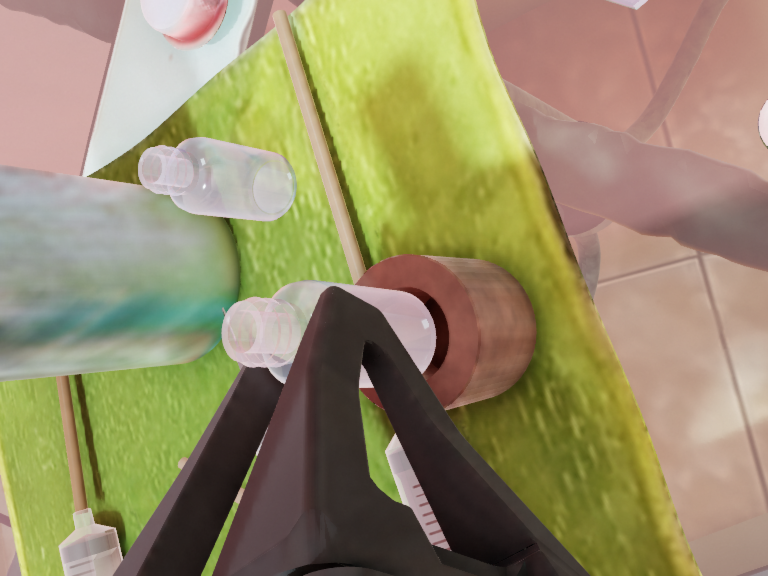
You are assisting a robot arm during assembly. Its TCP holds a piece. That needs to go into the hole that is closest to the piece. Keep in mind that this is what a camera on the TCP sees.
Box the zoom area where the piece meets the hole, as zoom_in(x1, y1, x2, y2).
zoom_in(220, 180, 520, 480)
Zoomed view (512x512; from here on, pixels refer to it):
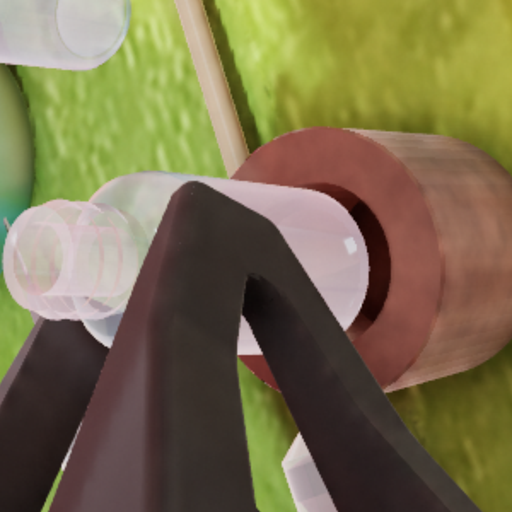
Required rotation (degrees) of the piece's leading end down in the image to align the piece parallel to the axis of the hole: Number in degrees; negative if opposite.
-5
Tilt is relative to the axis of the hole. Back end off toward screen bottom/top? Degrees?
Toward screen top, 5°
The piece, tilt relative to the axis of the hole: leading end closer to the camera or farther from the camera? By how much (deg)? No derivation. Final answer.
5 deg closer
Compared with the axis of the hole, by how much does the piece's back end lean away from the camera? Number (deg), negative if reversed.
5
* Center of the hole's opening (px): (316, 265)
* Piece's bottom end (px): (309, 270)
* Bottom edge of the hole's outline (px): (325, 349)
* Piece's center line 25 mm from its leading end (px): (194, 265)
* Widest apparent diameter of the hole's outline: 168 px
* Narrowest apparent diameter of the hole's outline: 142 px
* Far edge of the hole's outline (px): (247, 272)
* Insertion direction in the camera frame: [0.54, 0.00, 0.84]
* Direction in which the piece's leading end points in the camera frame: [0.61, 0.08, 0.79]
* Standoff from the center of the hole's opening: 2 mm
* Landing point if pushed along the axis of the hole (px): (314, 270)
